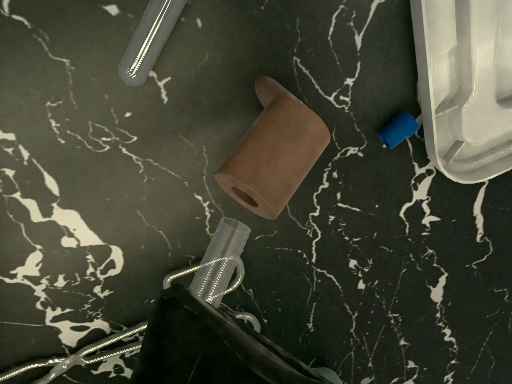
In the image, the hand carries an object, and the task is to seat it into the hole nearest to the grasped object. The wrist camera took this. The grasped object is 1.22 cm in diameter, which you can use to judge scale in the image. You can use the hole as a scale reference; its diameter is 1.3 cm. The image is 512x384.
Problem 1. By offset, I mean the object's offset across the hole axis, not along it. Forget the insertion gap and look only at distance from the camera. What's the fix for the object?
Move it away from the camera.

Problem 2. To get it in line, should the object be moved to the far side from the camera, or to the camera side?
To the far side from the camera, 2.7 mm.

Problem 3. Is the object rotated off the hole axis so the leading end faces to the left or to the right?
left

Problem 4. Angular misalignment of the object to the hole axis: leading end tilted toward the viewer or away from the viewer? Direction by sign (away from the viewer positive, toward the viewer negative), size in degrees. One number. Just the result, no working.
+7

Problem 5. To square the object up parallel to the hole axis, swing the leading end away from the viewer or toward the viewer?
toward

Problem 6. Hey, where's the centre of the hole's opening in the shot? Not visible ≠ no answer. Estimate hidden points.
(244, 197)

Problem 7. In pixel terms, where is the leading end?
(235, 225)

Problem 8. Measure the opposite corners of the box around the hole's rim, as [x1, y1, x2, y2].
[231, 186, 258, 207]

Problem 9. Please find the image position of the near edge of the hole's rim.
(246, 193)

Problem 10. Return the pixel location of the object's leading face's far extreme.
(233, 228)

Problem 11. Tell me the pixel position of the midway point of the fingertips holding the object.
(211, 290)

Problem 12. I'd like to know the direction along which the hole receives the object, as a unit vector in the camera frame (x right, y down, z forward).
[0.57, -0.78, 0.26]

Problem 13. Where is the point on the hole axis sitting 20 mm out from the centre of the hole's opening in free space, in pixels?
(214, 238)

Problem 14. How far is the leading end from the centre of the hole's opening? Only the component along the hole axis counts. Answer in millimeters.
11.4 mm

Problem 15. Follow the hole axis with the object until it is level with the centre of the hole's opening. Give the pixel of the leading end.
(253, 201)

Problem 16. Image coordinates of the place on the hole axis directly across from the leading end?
(227, 220)
